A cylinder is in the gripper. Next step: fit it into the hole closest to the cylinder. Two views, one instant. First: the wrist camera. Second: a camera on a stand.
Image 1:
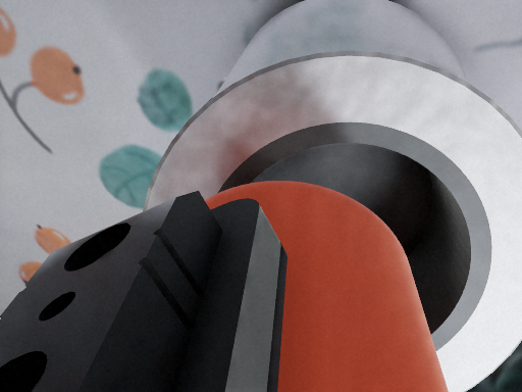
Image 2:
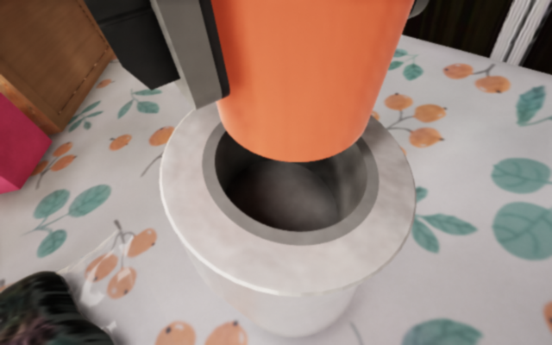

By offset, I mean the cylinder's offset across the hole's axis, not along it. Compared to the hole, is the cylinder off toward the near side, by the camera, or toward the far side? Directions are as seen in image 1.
Toward the near side, 0.6 mm.
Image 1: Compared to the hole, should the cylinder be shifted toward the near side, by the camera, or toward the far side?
Toward the far side, 0.6 mm.
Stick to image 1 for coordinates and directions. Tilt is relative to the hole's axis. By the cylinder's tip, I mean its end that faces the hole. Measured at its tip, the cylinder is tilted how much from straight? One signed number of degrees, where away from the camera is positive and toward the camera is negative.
-7°
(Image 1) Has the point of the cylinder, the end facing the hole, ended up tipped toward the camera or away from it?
Toward the camera
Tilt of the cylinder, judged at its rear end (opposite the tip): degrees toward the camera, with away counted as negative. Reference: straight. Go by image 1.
-7°
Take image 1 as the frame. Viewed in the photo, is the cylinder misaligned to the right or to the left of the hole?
Left
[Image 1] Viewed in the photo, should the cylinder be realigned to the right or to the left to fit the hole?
Right
